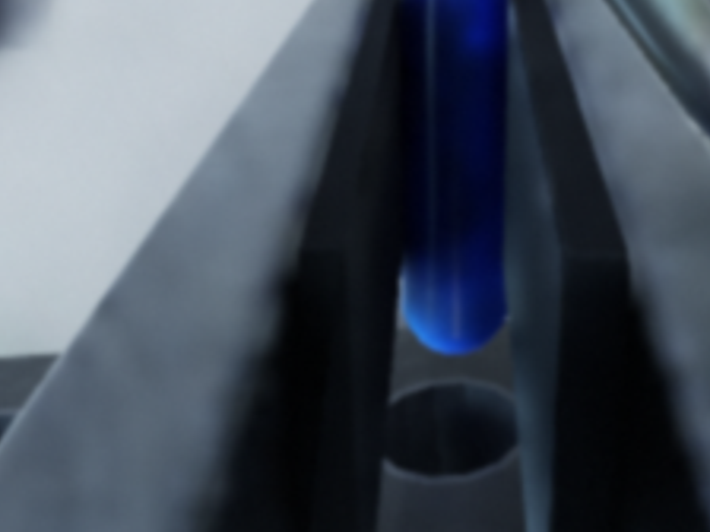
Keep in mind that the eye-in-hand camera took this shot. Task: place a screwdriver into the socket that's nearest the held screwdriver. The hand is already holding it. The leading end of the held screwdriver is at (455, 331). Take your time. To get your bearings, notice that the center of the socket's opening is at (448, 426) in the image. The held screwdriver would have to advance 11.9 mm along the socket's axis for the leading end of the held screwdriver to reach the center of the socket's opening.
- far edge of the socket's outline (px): (444, 383)

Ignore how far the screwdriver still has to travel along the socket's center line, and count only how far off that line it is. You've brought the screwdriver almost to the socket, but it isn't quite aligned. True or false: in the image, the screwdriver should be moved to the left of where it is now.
True

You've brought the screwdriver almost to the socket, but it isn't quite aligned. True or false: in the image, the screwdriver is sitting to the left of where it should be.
False
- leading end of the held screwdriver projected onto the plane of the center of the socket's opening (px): (464, 428)

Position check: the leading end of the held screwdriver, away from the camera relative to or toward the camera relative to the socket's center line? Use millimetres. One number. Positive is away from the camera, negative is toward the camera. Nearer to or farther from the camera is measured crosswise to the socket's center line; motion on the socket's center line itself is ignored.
-1
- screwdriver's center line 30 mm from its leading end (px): (457, 64)

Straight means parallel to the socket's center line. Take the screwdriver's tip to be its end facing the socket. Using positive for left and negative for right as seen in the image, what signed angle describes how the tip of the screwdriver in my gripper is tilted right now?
5°
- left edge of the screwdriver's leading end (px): (409, 332)
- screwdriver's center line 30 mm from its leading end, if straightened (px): (430, 59)

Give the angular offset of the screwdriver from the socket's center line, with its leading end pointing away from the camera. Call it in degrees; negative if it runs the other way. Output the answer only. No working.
5
